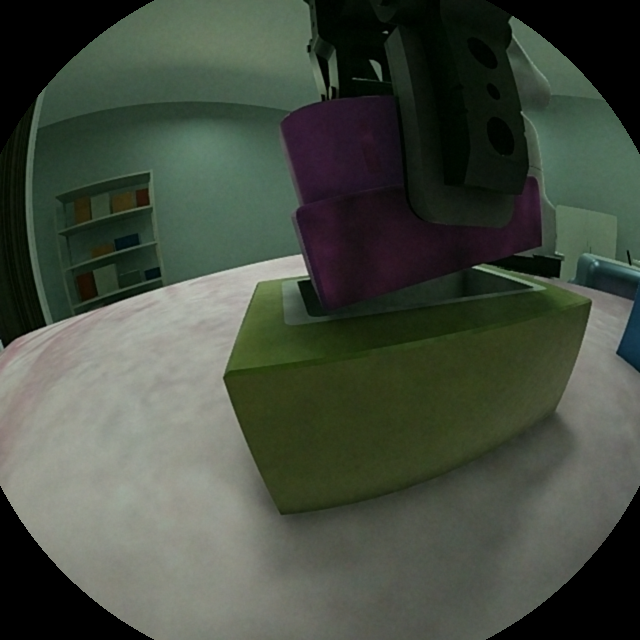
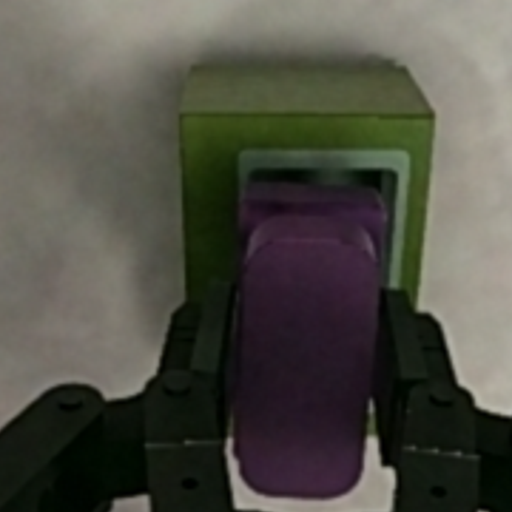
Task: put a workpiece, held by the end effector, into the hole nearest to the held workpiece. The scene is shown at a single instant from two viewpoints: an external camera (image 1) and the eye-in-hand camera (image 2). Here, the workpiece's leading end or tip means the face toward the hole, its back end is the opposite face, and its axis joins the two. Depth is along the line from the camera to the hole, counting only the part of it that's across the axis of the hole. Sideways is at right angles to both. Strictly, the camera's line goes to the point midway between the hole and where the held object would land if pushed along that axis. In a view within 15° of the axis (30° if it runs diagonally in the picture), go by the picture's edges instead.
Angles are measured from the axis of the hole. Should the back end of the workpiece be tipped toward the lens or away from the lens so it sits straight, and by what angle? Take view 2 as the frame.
Away from the lens, 11°
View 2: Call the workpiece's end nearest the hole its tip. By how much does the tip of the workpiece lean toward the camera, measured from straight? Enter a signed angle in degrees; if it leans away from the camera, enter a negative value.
-11°
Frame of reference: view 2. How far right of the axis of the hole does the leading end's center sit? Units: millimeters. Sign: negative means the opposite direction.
-4.0
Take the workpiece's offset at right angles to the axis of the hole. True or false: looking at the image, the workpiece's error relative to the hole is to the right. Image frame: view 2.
False
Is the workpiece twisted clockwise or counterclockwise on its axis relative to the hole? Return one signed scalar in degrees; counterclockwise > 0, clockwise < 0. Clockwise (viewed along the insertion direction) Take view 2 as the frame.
-1
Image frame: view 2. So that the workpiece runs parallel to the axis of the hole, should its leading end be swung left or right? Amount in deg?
Left, 1°
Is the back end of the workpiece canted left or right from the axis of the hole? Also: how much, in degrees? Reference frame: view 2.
Left, 1°
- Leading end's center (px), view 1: (429, 255)
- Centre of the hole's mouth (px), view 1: (420, 281)
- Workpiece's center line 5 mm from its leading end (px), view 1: (427, 236)
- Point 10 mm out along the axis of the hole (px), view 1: (420, 245)
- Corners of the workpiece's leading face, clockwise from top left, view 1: (307, 273), (475, 230), (544, 245), (324, 313)
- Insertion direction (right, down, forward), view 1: [0.09, 0.93, 0.36]
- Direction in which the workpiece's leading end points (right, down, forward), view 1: [0.26, 0.87, 0.43]
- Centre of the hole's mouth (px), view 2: (318, 293)
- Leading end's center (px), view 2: (304, 312)
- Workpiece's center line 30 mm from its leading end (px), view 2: (305, 364)
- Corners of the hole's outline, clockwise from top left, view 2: (248, 168), (399, 168), (378, 399), (248, 400)
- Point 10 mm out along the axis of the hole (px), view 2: (322, 315)
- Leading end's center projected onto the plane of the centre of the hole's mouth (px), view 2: (302, 295)
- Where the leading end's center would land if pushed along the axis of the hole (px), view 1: (429, 284)
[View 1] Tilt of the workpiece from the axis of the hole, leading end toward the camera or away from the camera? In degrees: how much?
Away, 9°
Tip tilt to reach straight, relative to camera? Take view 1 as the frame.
9° toward the camera.
